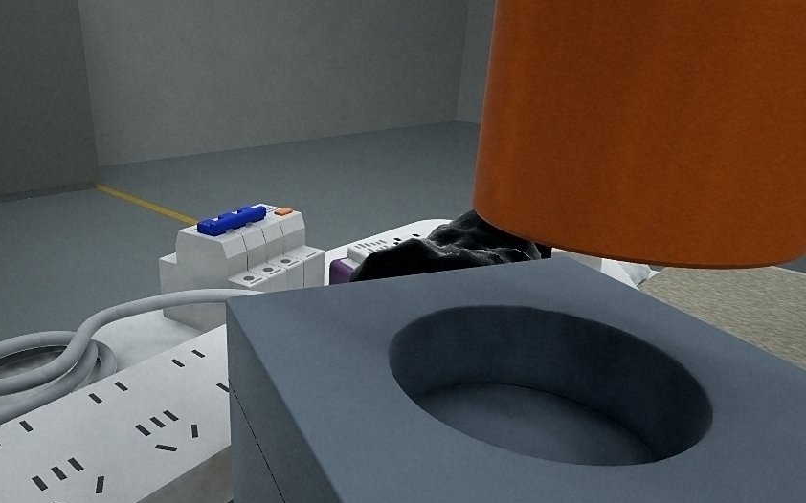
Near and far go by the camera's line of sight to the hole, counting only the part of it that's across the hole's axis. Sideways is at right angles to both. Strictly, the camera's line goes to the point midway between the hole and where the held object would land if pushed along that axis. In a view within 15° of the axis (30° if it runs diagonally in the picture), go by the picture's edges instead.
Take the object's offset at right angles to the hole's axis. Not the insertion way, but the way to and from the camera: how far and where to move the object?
5.9 mm closer to the camera
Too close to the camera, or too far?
Too far.
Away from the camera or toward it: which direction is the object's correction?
Toward the camera.
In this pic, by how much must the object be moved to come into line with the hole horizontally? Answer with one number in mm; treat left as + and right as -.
+8.0 mm
